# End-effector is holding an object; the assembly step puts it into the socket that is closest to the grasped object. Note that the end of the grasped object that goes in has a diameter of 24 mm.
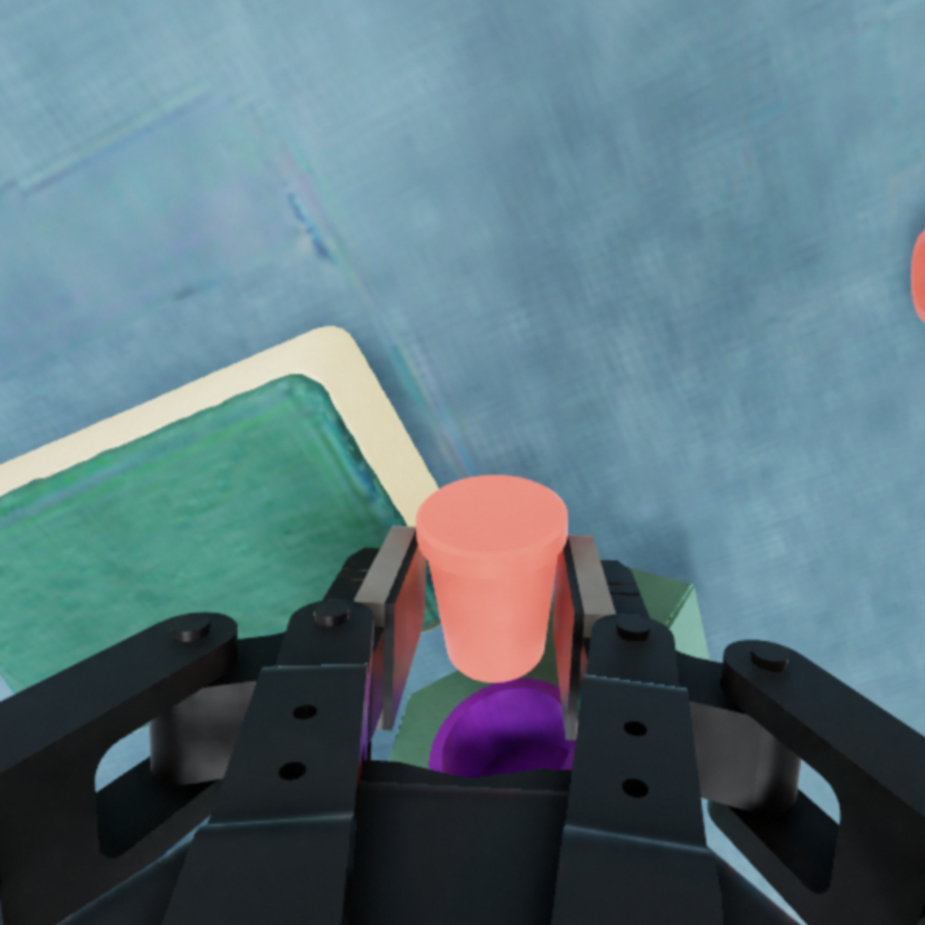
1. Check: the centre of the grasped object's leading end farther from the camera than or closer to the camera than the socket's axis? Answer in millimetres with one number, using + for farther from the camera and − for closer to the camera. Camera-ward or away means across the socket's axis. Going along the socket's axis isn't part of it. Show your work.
Leading end at (496, 648), socket at (506, 743)
Gap along the axis ≈ 14.2 mm
Pushed straight in, it lands at (513, 695)
Its miss has a component of 39.6 px farther from the camera
Scale that way ≈ 3.71 px/mm
Offset = 39.6 / 3.71 = 10.7 mm
=> +10.7
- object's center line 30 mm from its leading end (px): (492, 527)
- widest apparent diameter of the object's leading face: 97 px
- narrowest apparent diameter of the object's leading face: 69 px
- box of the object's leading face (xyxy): [447, 615, 544, 685]
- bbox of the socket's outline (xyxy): [441, 688, 571, 806]
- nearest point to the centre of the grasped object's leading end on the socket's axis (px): (486, 694)
